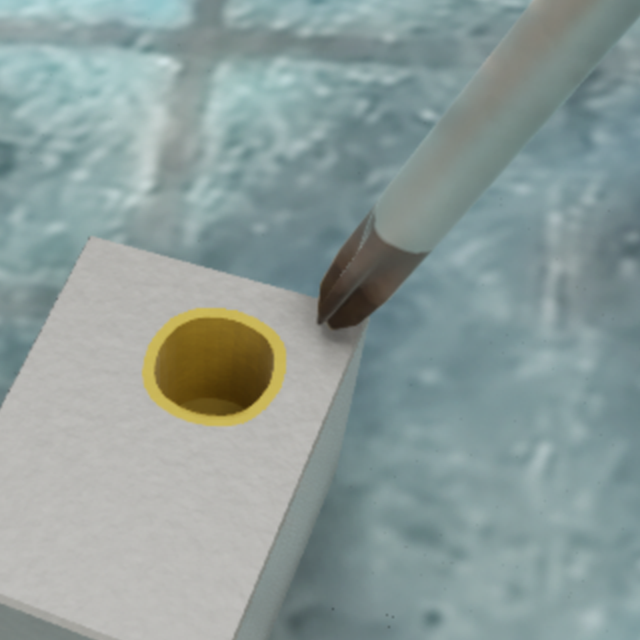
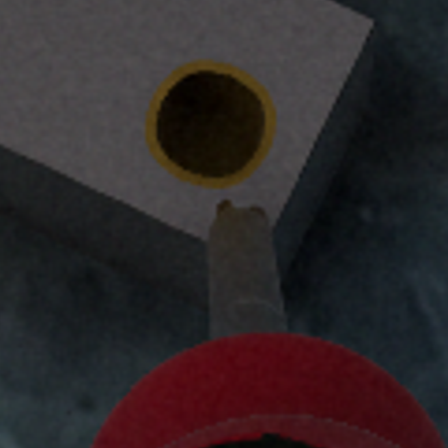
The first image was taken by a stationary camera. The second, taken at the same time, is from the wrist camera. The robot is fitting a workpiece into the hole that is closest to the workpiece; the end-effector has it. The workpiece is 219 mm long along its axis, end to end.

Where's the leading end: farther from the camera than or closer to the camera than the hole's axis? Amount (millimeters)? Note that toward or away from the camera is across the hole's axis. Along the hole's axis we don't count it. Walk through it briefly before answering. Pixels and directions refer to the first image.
The first image: leading end at (325, 320), hole at (214, 365)
The second image: leading end at (237, 218), hole at (210, 124)
Let g be the gap along the axis, d the offset away from the first image's camera, and s the offset to the right in the first image
s ≈ 9.0 mm
In the first image it looks 4.0 mm out along the axis: 0.54 g + 0.84 d - 0.06 s = 4.0
In the second image it looks 2.1 mm across the axis (right is positive): 0.97 d - 0.23 s = 2.1
Solving: g = 1.7 mm, d = 4.3 mm
Answer: Farther, 4.3 mm
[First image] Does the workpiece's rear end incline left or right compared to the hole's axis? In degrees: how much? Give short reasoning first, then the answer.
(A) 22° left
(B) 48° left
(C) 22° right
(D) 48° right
Leading end at (325, 320)
20 mm back along its center line: (456, 163)
If it were straight, that would be at (351, 164)
The difference has a component of 107.5 px right
At about 14.34 px/mm, that's 107.5 / 14.34 = 7.5 mm
Its rear end leans asin(7.5 / 20) = 22° that way, so its leading end points left
Answer: C
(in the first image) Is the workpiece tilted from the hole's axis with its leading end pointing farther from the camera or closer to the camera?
Closer
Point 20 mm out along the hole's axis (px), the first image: (219, 219)
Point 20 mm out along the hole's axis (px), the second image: (207, 60)
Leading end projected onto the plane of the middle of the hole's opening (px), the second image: (237, 223)
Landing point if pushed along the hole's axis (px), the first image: (323, 332)
